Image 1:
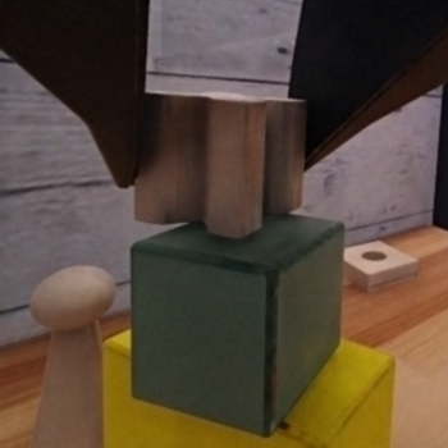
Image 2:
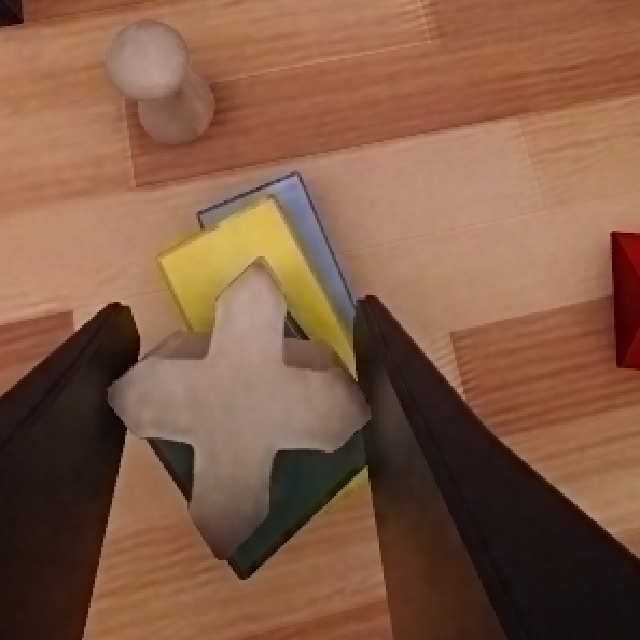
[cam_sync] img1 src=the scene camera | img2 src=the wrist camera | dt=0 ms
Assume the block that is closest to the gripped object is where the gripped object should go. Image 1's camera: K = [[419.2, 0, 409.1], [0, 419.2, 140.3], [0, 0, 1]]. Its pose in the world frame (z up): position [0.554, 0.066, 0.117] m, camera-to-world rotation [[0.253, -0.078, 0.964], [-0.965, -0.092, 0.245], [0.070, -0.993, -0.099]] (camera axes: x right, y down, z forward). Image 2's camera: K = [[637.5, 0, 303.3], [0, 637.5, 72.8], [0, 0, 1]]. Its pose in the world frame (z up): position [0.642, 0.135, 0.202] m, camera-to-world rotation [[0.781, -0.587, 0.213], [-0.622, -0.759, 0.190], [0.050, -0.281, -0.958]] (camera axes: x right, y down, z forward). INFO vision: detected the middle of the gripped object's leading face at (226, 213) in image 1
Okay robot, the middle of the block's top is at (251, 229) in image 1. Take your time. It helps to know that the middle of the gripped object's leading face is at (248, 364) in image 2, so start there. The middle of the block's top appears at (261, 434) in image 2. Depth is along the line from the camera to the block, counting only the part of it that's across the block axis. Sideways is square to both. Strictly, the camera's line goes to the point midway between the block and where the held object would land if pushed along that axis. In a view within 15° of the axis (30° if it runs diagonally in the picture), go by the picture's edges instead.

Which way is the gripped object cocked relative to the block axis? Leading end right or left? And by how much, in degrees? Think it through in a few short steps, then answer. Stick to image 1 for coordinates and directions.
Leading end at (226, 213)
20 mm back along its center line: (228, 120)
If it were straight, that would be at (229, 120)
The difference has a component of 0.2 px left
At about 5.2 px/mm, that's 0.2 / 5.2 = 0.0 mm
Its back end leans asin(0.0 / 20) = 0° that way
Answer: 0°
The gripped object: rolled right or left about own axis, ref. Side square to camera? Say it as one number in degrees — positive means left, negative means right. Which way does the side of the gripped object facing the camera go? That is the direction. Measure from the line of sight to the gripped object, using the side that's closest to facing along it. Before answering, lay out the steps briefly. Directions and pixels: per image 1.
Across its leading end, its midline runs from (179, 205) to (276, 221)
Square to the camera, that would run from (162, 215) to (284, 210)
So it's rolled about 36° left
Answer: 36
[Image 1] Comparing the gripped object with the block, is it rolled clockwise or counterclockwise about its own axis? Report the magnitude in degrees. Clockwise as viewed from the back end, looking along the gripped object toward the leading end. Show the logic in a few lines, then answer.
Across its leading end, its midline runs from (179, 205) to (276, 221)
Matched to the block, that would run from (180, 204) to (275, 221)
So it's rolled about 2° counterclockwise
Answer: Counterclockwise, 2°
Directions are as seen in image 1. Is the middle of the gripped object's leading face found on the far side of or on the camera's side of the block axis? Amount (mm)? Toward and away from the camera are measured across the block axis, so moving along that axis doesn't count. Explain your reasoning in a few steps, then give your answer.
Image 1: leading end at (226, 213), block at (251, 229)
Image 2: leading end at (248, 364), block at (261, 434)
Let g be the gap along the axis, d the offset away from image 1's camera, and s the offset to the right in image 1
s ≈ -4.8 mm
In image 1 it looks 3.7 mm out along the axis: 0.95 g + 0.31 d + 0.01 s = 3.7
In image 2 it looks -9.6 mm out along the axis: 0.23 g - 0.95 d + 0.21 s = -9.6
Solving: g = 0.9 mm, d = 9.3 mm
Answer: Far side, 9.3 mm
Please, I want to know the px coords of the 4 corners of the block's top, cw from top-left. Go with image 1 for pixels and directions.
(126, 241), (236, 203), (347, 220), (273, 269)
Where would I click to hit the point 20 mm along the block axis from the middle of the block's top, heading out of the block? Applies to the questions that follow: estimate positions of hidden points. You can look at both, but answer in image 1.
(254, 129)
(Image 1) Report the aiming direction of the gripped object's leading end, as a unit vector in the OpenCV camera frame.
[-0.08, 0.99, 0.13]
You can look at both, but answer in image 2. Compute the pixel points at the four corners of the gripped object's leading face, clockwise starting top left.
(140, 358), (261, 253), (355, 371), (233, 486)
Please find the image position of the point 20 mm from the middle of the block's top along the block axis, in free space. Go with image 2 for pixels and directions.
(258, 475)
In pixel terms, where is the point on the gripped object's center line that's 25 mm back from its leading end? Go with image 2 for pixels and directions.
(239, 403)
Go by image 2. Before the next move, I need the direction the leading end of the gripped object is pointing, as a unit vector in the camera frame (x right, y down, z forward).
[-0.04, 0.25, 0.97]
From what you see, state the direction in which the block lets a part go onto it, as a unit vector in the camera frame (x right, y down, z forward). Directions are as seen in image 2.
[-0.05, 0.28, 0.96]
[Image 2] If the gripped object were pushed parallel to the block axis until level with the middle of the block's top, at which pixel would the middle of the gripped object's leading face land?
(248, 363)
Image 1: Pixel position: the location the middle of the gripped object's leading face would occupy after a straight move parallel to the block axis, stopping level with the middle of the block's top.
(226, 217)
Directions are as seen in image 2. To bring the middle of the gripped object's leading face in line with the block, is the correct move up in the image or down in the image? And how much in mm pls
Down, 10.2 mm
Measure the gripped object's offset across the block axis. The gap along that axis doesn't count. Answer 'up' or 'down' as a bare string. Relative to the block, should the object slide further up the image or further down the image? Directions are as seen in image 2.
down
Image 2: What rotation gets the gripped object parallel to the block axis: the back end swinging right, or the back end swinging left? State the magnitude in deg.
Right, 1°
